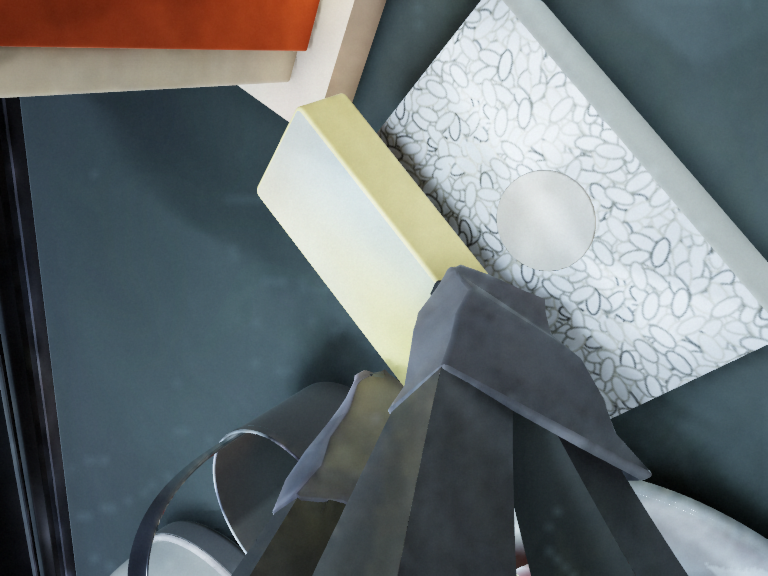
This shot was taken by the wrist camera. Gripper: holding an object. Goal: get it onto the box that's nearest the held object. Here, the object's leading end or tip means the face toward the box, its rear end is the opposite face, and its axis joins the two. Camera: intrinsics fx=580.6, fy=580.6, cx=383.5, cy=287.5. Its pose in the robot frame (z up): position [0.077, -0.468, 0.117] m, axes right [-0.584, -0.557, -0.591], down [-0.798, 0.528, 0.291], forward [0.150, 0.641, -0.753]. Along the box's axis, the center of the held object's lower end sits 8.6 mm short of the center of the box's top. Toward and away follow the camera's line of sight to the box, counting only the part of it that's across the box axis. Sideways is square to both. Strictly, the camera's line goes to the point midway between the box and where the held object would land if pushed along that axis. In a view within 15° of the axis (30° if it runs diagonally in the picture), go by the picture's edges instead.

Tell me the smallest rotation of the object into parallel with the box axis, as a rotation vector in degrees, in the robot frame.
[11, 3, 0]
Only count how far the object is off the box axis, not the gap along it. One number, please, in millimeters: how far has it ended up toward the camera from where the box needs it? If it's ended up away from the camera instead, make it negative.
-20.6 mm
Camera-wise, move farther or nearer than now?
Nearer
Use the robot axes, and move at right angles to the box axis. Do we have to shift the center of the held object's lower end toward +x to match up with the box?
no
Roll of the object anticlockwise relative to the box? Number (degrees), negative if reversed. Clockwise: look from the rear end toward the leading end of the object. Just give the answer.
-1
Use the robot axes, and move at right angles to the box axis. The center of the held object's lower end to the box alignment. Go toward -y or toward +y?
-y
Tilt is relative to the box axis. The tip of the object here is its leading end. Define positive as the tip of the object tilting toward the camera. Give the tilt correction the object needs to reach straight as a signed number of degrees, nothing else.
-10
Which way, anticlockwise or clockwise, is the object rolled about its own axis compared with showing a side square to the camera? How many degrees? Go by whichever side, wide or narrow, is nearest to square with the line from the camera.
anticlockwise, 2 degrees
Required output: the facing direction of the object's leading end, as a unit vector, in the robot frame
[0.06, -0.19, -0.98]
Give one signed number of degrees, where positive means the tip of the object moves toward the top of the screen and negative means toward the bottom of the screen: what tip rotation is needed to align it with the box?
-5
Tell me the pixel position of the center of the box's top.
(542, 222)
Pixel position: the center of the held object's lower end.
(439, 292)
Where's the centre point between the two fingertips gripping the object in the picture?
(423, 333)
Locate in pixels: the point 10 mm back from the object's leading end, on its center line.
(405, 316)
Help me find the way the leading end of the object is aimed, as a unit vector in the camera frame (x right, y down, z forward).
[0.65, -0.43, 0.62]
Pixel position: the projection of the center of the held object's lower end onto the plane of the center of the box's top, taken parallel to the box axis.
(461, 279)
